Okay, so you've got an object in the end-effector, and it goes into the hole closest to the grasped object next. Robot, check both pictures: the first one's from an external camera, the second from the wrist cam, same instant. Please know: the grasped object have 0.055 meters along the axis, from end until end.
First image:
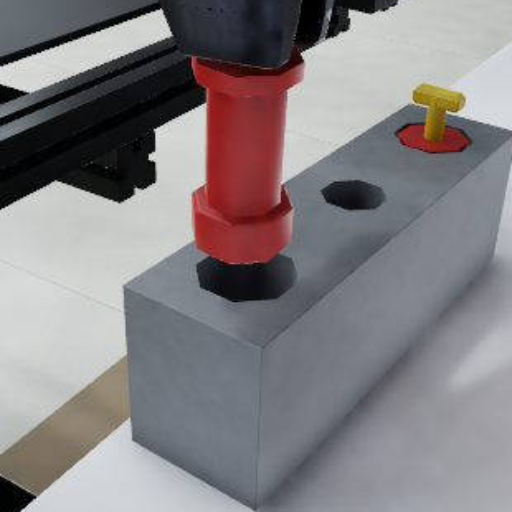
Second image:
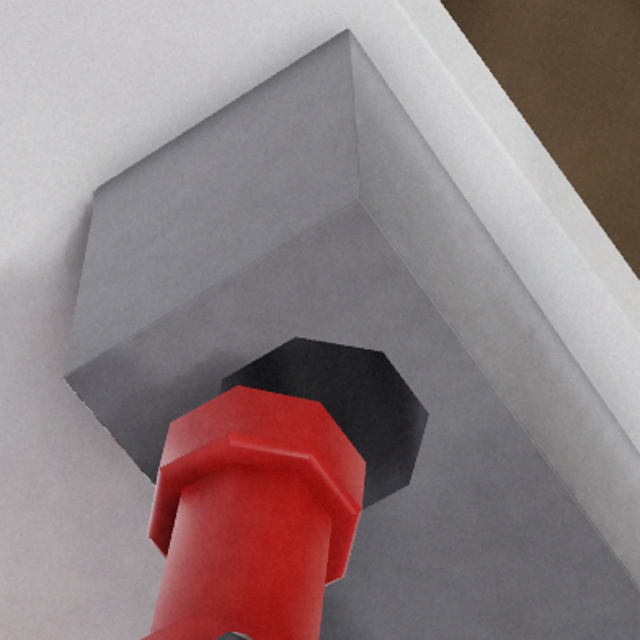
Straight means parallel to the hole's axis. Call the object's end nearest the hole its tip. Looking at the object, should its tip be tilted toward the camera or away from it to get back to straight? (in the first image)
toward

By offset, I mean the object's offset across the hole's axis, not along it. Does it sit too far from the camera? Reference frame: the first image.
No.

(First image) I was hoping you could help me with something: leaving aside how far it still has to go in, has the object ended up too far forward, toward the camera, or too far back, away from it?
forward

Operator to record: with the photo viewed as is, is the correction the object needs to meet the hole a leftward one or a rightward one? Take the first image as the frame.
Rightward

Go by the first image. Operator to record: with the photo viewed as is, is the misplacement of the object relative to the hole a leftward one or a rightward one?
Leftward
